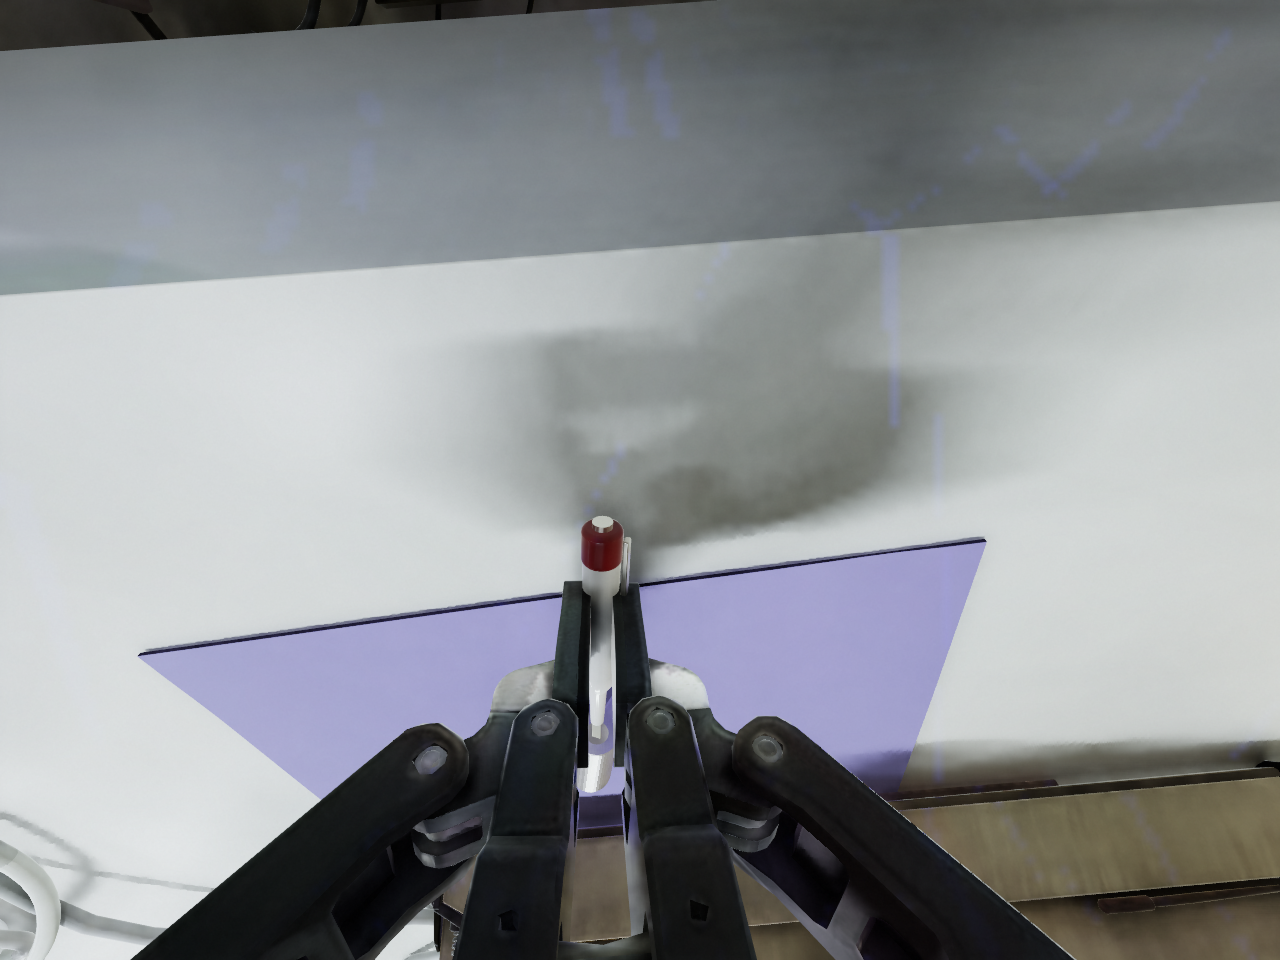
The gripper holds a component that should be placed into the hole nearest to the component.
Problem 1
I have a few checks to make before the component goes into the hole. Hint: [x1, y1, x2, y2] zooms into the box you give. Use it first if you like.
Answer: [480, 660, 660, 840]
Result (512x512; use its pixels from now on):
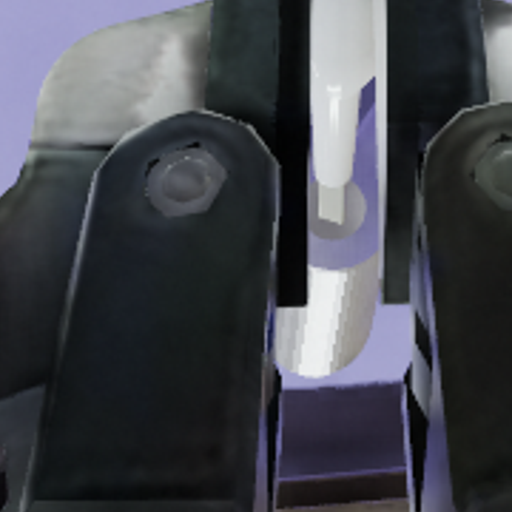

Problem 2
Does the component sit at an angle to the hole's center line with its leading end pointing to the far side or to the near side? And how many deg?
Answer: 7° to the near side

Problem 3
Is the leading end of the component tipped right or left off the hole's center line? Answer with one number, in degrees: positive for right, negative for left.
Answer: 5

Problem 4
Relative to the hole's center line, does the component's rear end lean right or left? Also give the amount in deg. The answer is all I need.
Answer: 5° left

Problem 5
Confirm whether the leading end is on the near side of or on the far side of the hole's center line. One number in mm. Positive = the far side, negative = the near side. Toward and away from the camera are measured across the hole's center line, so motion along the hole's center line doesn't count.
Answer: -5.9

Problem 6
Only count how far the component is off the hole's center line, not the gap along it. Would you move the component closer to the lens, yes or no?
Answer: No
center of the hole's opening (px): [333, 207]
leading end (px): [332, 216]
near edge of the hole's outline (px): [327, 240]
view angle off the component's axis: 34°
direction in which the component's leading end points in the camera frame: [-0.06, 0.88, 0.48]
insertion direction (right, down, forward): [-0.13, 0.80, 0.58]
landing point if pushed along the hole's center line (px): [325, 258]
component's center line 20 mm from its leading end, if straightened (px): [348, 116]
